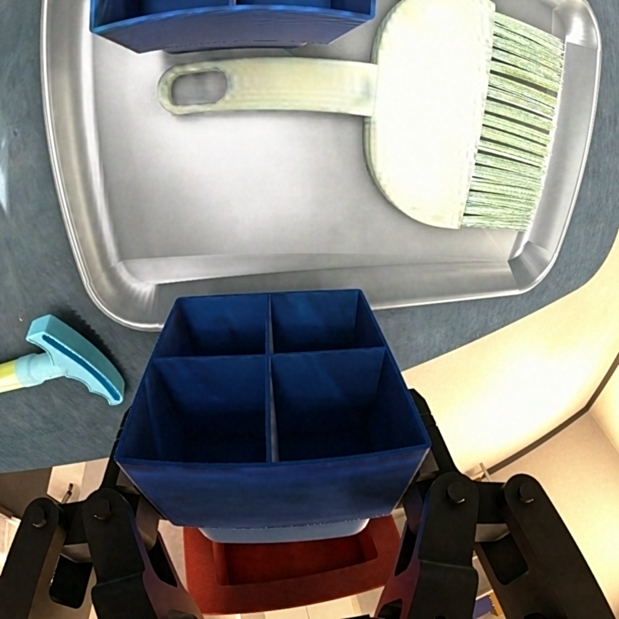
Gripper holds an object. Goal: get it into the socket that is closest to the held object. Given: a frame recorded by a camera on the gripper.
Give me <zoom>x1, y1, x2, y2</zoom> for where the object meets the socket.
<zoom>110, 279, 450, 619</zoom>
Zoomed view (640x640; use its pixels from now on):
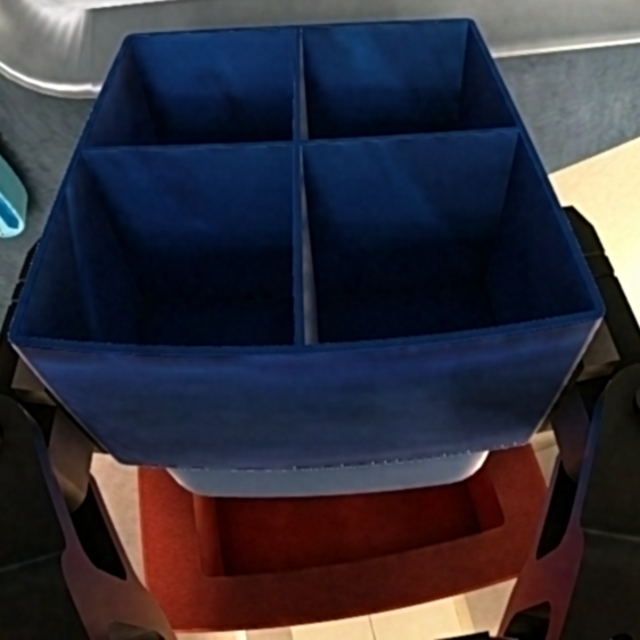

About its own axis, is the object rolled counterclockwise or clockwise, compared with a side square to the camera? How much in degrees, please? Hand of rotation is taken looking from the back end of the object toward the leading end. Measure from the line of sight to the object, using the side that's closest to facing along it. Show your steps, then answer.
Across its leading end, its midline runs from (177, 360) to (465, 345)
Square to the camera, that would run from (177, 367) to (463, 337)
So it's rolled about 4° clockwise
Final answer: Clockwise, 4°

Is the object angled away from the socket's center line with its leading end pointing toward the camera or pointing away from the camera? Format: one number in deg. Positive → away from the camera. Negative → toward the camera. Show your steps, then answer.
Leading end at (321, 358)
50 mm back along its center line: (301, 191)
If it were straight, that would be at (305, 208)
The difference has a component of 17.2 px away from the camera
At about 5.37 px/mm, that's 17.2 / 5.37 = 3.2 mm
Its back end leans asin(3.2 / 50) = 4° that way, so its leading end points toward the camera
Final answer: -4

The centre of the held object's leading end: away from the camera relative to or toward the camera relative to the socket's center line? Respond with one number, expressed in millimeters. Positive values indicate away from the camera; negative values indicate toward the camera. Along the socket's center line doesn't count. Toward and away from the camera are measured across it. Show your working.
Leading end at (321, 358), socket at (328, 428)
Gap along the axis ≈ 21.6 mm
Pushed straight in, it lands at (325, 395)
Its miss has a component of 33.3 px away from the camera
Scale that way ≈ 3.88 px/mm
Offset = 33.3 / 3.88 = 8.6 mm
Final answer: 8.6

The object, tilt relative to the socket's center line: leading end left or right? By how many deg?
0°

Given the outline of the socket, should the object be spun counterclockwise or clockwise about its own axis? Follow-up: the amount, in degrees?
Counterclockwise, 6°

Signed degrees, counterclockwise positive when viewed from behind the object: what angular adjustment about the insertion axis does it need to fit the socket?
+6
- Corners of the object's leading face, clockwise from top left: (191, 251), (440, 238), (495, 476), (165, 494)
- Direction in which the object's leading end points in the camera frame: [-0.01, 0.84, 0.54]
